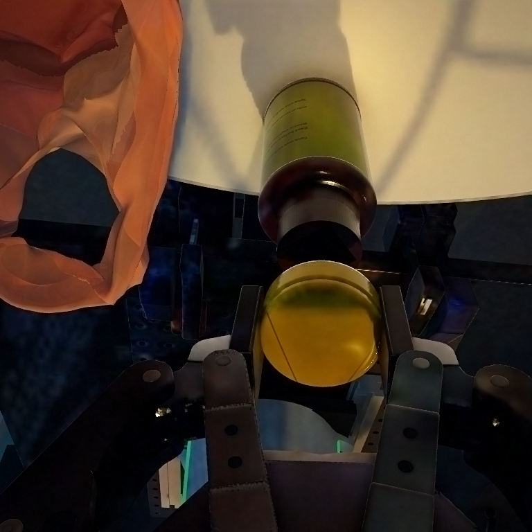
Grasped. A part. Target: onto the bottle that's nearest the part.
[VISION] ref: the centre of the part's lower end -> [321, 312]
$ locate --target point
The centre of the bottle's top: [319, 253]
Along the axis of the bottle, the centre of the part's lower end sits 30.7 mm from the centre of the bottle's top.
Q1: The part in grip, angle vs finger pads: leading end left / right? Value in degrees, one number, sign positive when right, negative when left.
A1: +0.7

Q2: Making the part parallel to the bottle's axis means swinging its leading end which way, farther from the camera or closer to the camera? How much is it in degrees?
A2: closer, 15.8°

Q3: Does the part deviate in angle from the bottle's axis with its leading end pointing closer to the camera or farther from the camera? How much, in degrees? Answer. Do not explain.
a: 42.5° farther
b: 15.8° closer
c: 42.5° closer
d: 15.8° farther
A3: d

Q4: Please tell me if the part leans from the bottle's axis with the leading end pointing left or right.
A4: right

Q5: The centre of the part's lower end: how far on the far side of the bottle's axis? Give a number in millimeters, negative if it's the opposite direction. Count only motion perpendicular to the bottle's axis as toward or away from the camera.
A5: -1

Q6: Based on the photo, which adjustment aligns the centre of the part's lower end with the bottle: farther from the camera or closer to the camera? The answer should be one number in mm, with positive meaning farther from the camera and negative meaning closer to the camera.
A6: +1

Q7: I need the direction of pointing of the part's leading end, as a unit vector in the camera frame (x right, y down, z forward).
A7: [0.10, -0.46, 0.88]

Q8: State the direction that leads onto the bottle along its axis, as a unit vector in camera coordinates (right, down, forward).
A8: [0.03, -0.68, 0.73]

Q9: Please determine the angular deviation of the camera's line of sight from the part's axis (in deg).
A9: 32.1°

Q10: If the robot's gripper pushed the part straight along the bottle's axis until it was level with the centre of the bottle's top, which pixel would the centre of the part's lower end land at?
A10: [318, 252]

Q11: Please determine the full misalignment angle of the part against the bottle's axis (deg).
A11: 16.0°

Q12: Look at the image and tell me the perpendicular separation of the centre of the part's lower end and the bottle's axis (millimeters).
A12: 1 mm
